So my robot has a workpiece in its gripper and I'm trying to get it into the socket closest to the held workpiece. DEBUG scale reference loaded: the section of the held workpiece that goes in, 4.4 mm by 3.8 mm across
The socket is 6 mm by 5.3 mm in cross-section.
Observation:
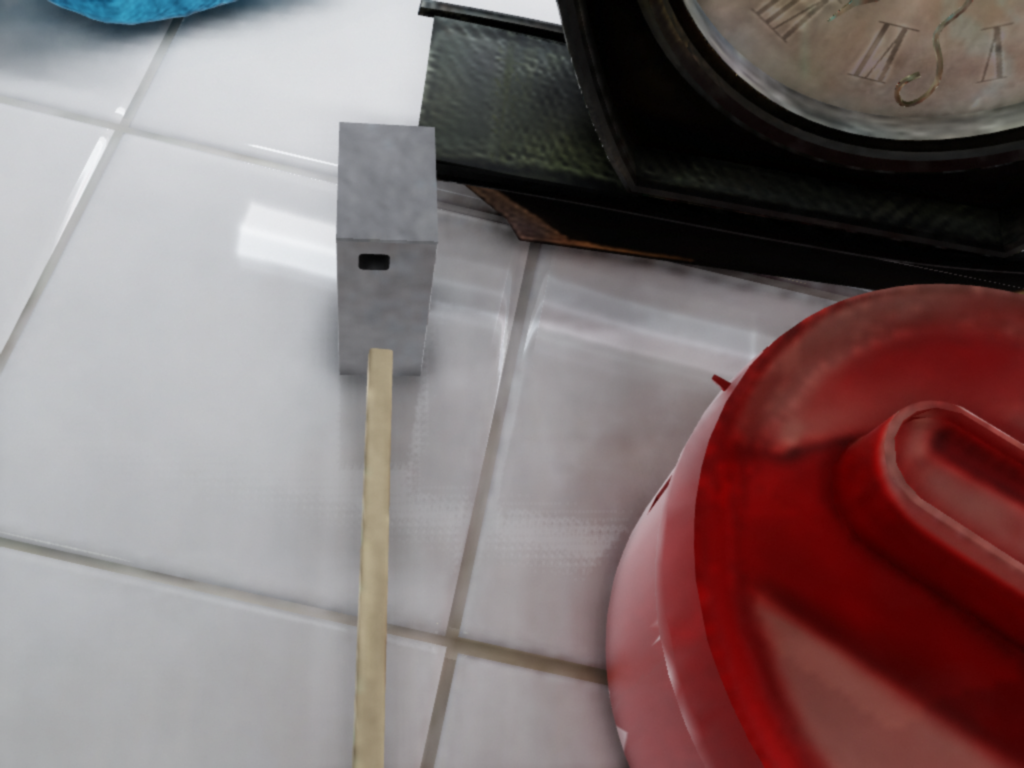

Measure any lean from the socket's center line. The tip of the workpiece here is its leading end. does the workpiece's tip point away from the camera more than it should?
yes

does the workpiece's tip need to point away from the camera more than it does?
no

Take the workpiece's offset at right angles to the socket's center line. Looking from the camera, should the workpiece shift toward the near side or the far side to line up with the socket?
Near side

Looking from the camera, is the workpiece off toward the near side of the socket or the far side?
Far side

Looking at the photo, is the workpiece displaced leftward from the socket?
No
